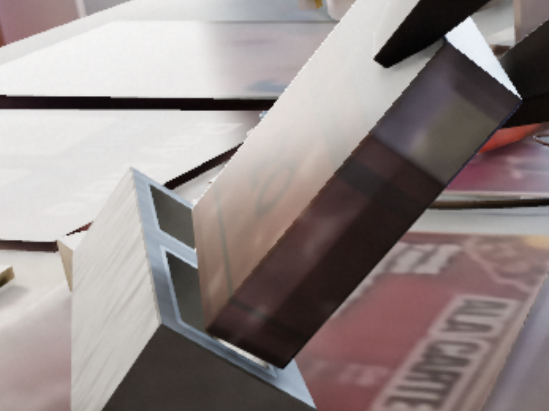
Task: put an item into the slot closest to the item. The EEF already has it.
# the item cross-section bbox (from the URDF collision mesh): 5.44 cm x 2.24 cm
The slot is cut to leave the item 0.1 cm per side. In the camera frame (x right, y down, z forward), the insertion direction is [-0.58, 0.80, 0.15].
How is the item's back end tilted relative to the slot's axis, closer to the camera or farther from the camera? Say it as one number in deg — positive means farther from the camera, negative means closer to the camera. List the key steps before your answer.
If it were straight, the item would be seen about 78° from end-on
It's seen about 65° from end-on
Its back end leans 78 - 65 = 13° closer to the camera, so its leading end points farther from the camera
Final answer: -13

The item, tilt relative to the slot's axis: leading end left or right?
Left

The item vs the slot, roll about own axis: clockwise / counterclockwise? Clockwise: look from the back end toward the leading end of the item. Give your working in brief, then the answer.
Across its leading end, its midline runs from (196, 265) to (271, 305)
Matched to the slot, that would run from (196, 262) to (271, 308)
So it's rolled about 7° counterclockwise
Final answer: Counterclockwise

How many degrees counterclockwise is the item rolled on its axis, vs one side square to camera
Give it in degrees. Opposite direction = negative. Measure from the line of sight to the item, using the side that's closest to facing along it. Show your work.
Across its leading end, its midline runs from (196, 265) to (271, 305)
Square to the camera, that would run from (199, 256) to (270, 314)
So it's rolled about 25° counterclockwise
Final answer: 25

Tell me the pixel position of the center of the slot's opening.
(214, 306)

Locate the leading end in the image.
(235, 285)

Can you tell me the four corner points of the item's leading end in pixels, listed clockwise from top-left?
(190, 208), (260, 247), (284, 371), (204, 331)

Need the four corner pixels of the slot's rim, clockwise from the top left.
(164, 249), (240, 294), (270, 371), (181, 320)

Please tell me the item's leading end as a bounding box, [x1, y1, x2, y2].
[190, 208, 284, 371]

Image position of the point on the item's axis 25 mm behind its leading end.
(295, 214)

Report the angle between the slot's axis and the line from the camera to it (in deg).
77

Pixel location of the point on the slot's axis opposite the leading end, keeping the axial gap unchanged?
(231, 280)

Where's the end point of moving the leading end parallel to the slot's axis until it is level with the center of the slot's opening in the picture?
(217, 311)
